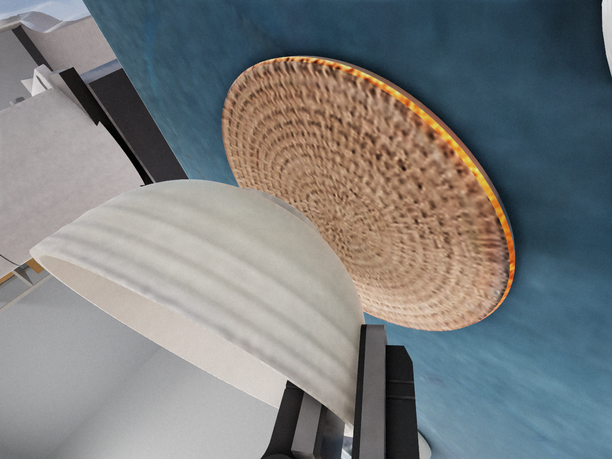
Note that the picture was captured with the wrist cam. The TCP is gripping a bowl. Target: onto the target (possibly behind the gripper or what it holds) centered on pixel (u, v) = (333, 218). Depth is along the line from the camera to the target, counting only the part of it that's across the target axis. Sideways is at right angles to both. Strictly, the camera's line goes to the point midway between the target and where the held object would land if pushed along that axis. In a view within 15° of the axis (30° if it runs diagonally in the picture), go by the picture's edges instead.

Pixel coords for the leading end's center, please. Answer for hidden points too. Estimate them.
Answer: (272, 229)
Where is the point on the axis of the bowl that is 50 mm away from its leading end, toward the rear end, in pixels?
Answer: (207, 334)
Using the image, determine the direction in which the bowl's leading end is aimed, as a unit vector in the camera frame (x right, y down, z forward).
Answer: [0.42, -0.75, 0.51]
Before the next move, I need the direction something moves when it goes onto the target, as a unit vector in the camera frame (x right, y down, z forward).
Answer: [0.63, -0.63, 0.46]
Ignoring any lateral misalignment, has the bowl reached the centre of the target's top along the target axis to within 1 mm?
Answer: no
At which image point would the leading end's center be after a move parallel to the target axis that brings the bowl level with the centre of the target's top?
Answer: (315, 189)
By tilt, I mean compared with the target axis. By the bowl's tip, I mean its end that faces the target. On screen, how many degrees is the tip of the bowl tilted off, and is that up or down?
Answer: 14°, up
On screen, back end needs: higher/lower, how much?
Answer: Higher, 14°
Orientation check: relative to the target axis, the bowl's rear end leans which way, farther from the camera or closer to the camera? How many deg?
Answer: closer, 5°
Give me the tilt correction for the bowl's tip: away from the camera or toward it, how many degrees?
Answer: Toward the camera, 5°
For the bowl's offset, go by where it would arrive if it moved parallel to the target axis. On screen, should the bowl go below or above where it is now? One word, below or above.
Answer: below
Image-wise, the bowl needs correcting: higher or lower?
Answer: Lower
